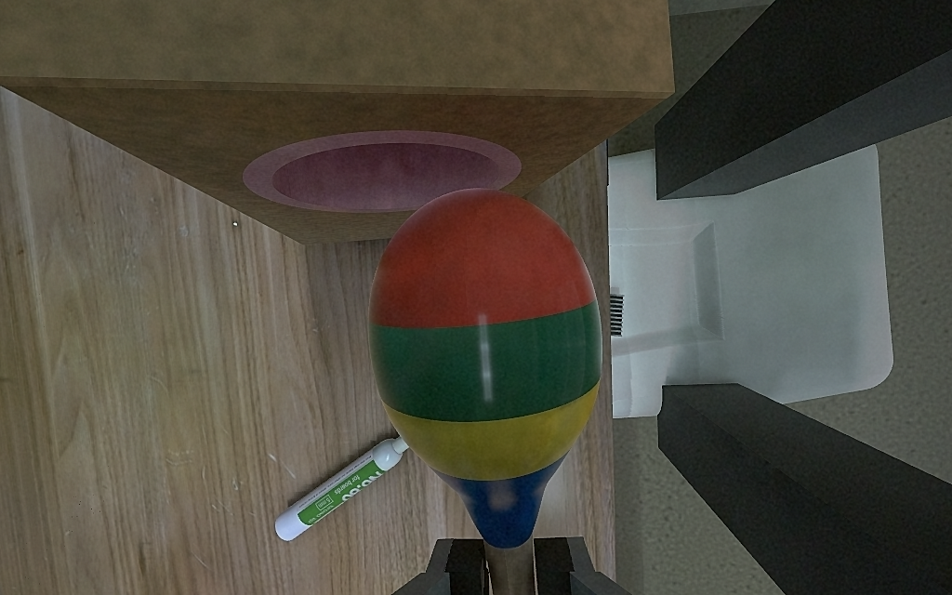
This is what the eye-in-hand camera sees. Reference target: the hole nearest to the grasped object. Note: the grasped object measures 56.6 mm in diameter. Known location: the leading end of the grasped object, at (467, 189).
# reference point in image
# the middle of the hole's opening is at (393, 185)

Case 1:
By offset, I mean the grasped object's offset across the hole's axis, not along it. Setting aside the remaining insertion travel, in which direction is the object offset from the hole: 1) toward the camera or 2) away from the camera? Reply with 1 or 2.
1

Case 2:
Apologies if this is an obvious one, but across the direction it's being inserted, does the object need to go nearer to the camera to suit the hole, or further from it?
further

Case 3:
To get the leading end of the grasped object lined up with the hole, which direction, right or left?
Left

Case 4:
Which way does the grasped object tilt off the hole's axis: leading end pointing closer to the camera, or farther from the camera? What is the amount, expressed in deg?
Closer, 6°

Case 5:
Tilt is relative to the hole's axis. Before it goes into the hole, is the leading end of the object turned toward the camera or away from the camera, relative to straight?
toward

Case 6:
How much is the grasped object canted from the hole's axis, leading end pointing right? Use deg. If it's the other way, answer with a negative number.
-1

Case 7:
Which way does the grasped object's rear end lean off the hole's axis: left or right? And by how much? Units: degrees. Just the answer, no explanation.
Right, 1°
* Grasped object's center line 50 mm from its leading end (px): (490, 386)
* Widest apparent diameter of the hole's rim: 229 px
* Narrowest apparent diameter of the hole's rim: 65 px
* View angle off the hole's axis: 75°
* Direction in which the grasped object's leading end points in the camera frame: [-0.12, -0.98, -0.16]
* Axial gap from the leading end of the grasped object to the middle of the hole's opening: 7.8 mm
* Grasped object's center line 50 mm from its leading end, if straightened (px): (489, 394)
